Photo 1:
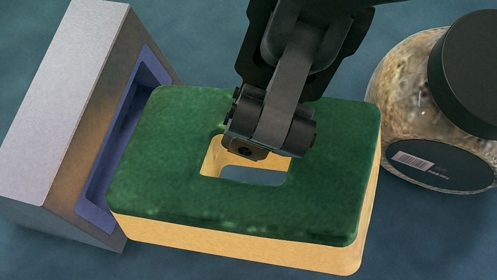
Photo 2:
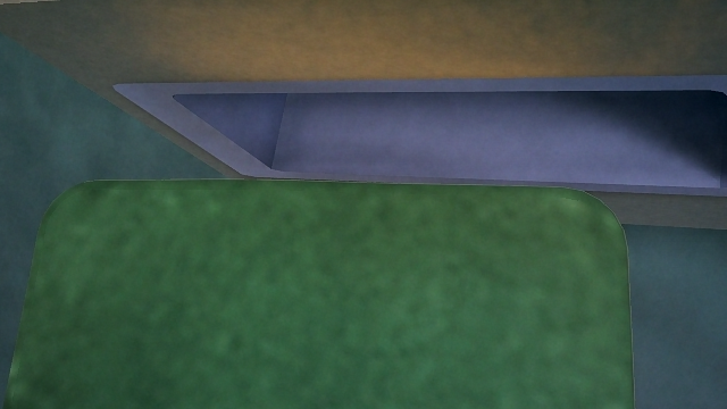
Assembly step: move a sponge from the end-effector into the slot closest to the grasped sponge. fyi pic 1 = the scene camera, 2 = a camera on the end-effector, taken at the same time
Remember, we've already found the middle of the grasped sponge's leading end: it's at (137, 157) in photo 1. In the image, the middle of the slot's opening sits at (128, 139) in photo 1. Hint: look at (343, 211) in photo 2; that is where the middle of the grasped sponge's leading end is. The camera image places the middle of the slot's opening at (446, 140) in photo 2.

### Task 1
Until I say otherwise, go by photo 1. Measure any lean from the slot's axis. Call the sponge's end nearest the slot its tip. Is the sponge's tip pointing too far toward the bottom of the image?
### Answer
Yes

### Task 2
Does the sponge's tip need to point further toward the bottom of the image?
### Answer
No

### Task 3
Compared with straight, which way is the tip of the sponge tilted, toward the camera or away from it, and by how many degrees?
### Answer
Toward the camera, 3°

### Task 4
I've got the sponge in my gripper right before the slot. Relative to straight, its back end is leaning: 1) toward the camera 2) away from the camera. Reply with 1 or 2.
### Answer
2

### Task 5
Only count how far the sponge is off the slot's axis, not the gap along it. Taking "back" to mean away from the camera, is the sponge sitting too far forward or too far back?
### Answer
too far forward

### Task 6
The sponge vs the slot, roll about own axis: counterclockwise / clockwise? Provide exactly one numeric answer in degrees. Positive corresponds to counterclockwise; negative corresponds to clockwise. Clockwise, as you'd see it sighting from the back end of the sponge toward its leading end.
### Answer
-14

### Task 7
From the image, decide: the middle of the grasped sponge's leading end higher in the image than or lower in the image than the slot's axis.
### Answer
Lower

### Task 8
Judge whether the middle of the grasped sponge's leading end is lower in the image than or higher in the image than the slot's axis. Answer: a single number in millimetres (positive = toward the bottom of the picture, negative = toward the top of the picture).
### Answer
8

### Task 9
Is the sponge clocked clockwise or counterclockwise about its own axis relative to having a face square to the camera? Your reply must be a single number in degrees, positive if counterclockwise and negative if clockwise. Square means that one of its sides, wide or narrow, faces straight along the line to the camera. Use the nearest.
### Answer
-33
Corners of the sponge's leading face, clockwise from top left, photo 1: (152, 86), (168, 124), (122, 232), (99, 199)
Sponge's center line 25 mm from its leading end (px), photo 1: (186, 164)
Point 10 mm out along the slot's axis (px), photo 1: (145, 143)
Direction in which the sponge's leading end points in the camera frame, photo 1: [-0.95, -0.11, 0.29]
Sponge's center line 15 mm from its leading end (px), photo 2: (333, 323)
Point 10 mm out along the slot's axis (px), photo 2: (435, 208)
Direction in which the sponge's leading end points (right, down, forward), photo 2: [0.08, -0.96, 0.28]
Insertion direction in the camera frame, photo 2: [0.17, -0.95, 0.26]
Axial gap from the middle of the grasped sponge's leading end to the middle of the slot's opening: 13 mm
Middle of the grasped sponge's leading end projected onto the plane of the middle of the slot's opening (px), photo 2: (360, 120)
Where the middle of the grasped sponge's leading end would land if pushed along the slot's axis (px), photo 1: (114, 152)
